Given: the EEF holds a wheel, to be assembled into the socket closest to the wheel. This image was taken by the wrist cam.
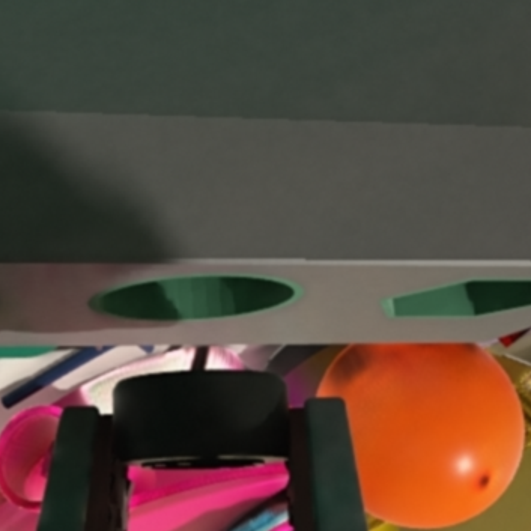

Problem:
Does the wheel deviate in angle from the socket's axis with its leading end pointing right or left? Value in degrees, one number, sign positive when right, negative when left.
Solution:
1
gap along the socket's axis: 12 mm
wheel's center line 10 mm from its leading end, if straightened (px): (203, 454)
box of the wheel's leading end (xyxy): [111, 368, 286, 392]
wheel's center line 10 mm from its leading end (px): (202, 454)
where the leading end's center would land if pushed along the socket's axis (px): (193, 295)
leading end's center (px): (198, 381)
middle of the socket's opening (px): (194, 300)

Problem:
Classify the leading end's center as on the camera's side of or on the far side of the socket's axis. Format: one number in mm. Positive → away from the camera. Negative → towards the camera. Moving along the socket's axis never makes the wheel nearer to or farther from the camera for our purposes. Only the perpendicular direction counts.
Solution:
-3
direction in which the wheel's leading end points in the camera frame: [-0.02, -0.96, 0.27]
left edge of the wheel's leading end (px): (111, 384)
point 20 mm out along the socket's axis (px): (203, 438)
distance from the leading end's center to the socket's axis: 3 mm
